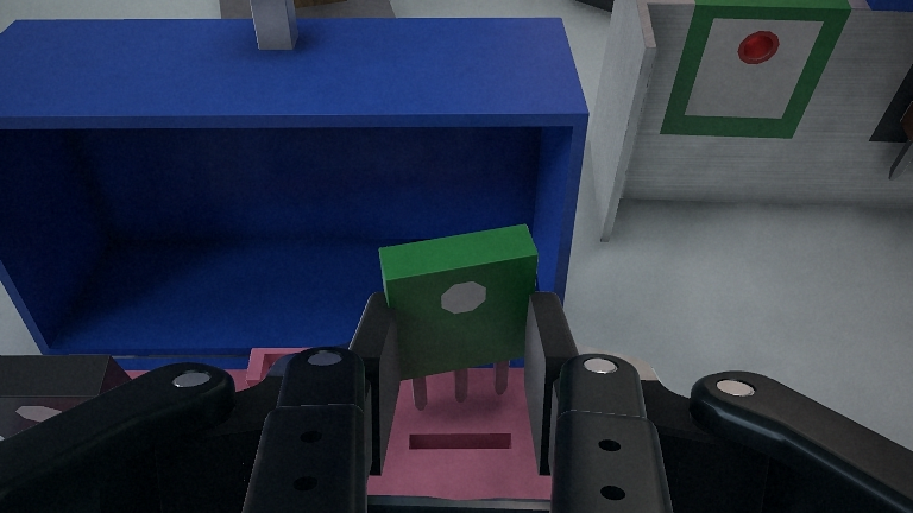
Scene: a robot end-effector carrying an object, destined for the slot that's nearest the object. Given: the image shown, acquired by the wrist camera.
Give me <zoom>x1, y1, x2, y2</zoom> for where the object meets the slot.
<zoom>350, 220, 620, 490</zoom>
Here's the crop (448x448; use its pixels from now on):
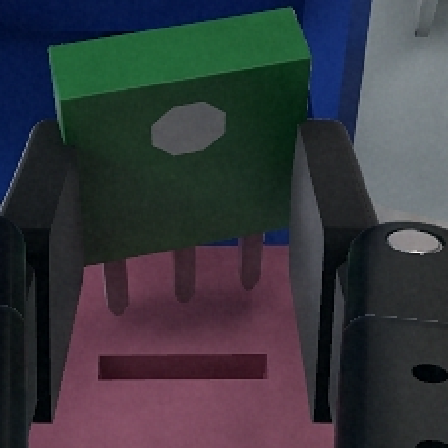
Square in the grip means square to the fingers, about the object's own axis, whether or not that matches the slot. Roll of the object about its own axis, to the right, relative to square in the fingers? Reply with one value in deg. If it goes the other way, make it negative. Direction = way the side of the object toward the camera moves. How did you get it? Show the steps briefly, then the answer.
Across its lower end, its midline runs from [112, 314] to [253, 286]
Square in the fingers, that would run from [111, 298] to [256, 301]
So it's rolled about 14° to the right
So: +14
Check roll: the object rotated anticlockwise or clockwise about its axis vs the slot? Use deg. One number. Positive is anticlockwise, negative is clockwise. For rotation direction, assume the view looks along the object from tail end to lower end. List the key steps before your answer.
Across its lower end, its midline runs from [112, 314] to [253, 286]
Matched to the slot, that would run from [111, 300] to [256, 298]
So it's rolled about 12° anticlockwise
So: +12
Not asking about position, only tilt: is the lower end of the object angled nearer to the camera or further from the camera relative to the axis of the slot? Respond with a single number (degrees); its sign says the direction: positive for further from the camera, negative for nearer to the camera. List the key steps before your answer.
Lower end at [183, 299]
50 mm back along its center line: [180, 74]
If it were straight, that would be at [185, 93]
The difference has a component of 19.9 px further from the camera
At about 6.56 px/mm, that's 19.9 / 6.56 = 3.0 mm
Its tail end leans asin(3.0 / 50) = 3° that way, so its lower end points nearer to the camera
So: -3
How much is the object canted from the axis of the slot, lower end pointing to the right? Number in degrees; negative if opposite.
+1
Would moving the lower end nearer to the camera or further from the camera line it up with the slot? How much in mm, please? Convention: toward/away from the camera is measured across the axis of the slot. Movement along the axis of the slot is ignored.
9.5 mm nearer
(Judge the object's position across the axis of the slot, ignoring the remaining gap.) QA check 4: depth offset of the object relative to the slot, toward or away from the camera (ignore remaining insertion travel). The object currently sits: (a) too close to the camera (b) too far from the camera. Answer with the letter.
b
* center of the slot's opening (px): [183, 366]
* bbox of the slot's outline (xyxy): [98, 353, 267, 380]
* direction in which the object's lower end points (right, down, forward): [0.01, 0.69, 0.73]
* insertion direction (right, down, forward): [0.00, 0.64, 0.77]
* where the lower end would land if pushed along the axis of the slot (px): [183, 308]
